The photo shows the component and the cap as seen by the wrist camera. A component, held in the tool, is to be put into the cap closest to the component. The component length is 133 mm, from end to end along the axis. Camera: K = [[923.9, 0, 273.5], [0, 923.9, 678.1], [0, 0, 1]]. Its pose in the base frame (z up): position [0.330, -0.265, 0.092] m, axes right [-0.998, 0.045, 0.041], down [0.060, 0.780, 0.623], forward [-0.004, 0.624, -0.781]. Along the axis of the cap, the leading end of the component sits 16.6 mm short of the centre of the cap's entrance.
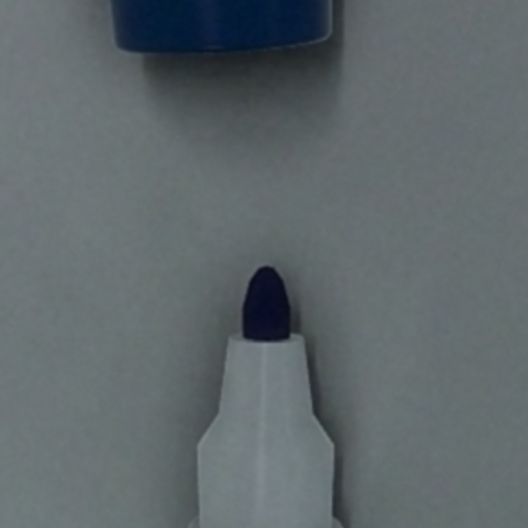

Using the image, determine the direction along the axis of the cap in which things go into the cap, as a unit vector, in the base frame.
[0.00, -1.00, 0.00]

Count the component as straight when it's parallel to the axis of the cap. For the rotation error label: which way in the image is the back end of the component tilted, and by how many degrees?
Left, 3.3°

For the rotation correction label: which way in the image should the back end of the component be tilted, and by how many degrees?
Right, 3.3°

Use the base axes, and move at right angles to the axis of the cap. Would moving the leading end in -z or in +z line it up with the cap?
+z

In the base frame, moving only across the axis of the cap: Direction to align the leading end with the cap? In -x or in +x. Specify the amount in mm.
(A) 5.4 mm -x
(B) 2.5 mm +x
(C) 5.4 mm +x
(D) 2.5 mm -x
B

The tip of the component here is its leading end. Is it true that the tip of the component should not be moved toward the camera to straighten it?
No

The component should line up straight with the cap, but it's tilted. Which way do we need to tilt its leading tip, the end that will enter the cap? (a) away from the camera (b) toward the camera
b

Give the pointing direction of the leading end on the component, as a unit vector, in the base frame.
[-0.06, -0.98, -0.17]

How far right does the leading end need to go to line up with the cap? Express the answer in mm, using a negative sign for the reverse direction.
-2.5

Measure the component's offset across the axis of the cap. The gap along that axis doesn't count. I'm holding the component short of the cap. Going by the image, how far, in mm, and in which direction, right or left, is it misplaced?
2.5 mm, right

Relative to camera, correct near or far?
Near
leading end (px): (266, 265)
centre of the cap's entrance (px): (223, 42)
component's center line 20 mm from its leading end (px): (265, 486)
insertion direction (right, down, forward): [-0.04, -0.78, -0.63]
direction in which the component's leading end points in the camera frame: [0.01, -0.88, -0.48]
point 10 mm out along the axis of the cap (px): (232, 190)
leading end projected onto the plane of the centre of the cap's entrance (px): (255, 37)
